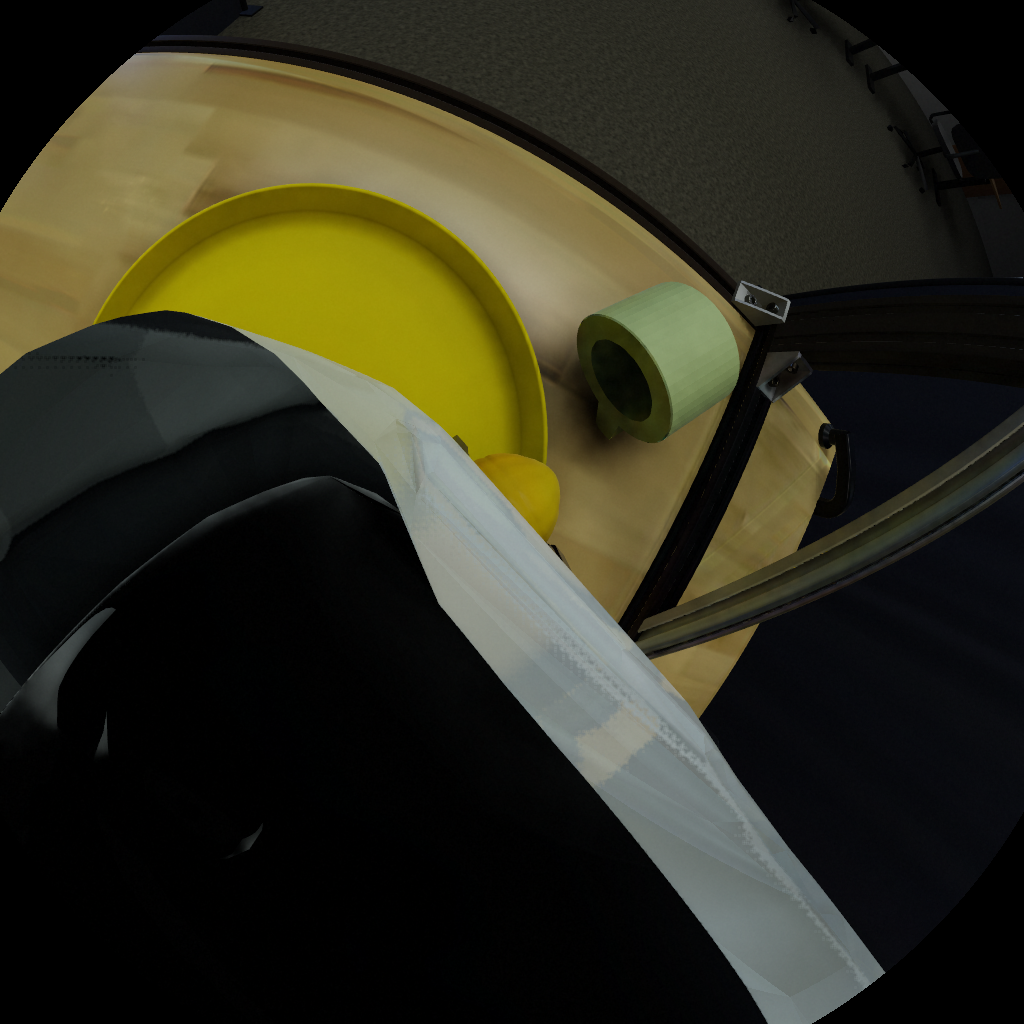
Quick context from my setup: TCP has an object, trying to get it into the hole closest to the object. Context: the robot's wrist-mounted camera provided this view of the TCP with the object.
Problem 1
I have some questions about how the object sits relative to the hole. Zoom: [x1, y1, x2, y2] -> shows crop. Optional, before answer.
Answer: [510, 280, 840, 610]
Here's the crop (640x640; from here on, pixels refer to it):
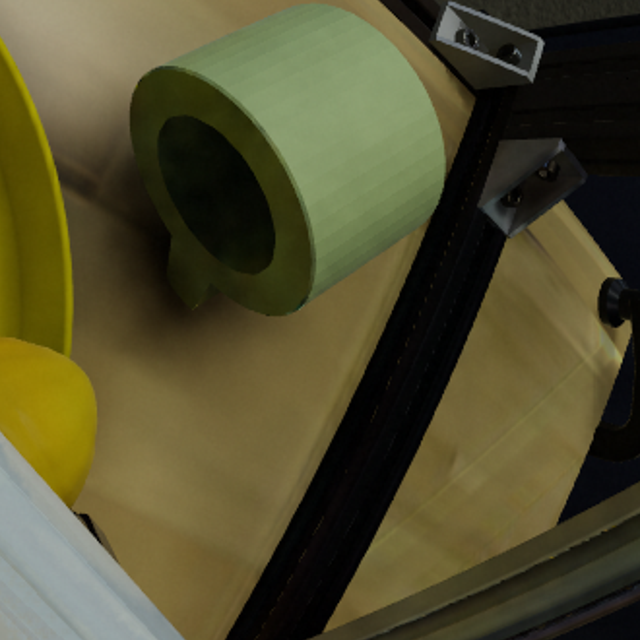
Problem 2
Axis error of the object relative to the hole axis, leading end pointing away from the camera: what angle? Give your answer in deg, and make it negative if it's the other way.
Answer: 3
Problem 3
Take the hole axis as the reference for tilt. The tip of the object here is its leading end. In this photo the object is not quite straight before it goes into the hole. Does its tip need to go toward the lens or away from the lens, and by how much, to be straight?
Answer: Toward the lens, 3°
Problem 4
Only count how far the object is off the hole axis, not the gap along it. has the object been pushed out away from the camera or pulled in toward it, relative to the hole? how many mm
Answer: pulled in toward the camera, 17.7 mm
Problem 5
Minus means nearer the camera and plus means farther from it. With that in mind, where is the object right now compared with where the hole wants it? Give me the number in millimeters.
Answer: -17.7 mm
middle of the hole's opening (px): (213, 196)
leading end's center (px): (84, 377)
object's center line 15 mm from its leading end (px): (16, 422)
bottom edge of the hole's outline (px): (260, 273)
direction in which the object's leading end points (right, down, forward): [0.82, -0.55, 0.15]
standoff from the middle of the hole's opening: 51.4 mm
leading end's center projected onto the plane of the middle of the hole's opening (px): (291, 244)
